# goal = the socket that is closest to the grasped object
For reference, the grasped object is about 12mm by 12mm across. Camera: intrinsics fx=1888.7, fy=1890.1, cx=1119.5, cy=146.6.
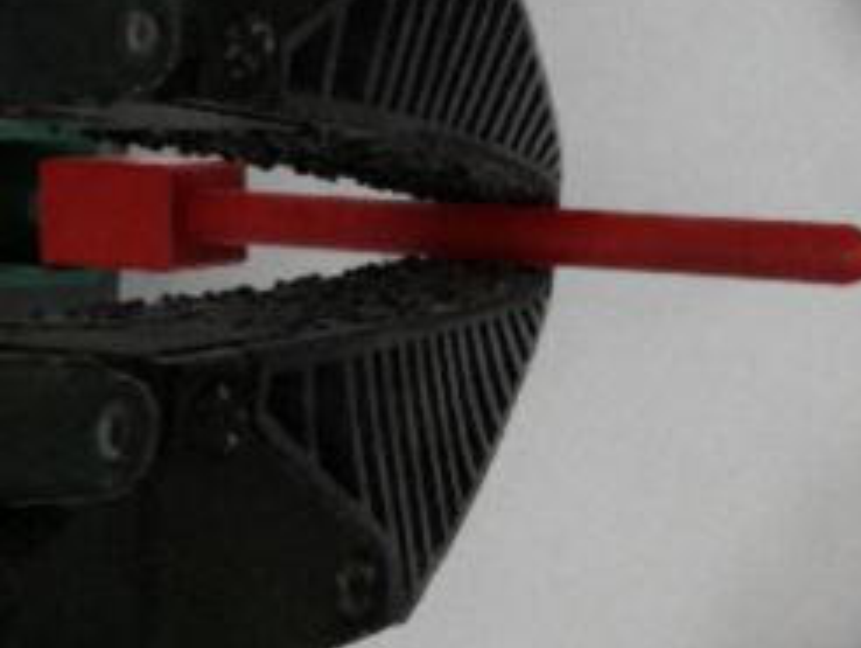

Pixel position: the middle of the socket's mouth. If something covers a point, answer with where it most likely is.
(42, 206)

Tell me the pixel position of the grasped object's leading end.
(39, 205)

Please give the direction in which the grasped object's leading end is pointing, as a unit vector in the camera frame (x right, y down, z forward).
[-0.93, -0.03, 0.38]

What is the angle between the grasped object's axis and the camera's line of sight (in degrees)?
38

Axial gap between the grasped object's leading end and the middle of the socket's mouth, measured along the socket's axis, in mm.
5 mm

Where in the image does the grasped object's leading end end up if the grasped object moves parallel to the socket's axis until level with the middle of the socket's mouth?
(9, 202)

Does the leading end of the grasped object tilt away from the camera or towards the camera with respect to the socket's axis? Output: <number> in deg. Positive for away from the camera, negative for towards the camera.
4

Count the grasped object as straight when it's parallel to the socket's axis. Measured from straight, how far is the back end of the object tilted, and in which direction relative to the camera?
4°, toward the camera

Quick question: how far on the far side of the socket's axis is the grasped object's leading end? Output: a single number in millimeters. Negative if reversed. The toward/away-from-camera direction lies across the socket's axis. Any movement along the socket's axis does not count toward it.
-5

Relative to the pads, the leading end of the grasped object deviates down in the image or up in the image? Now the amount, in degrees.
0°
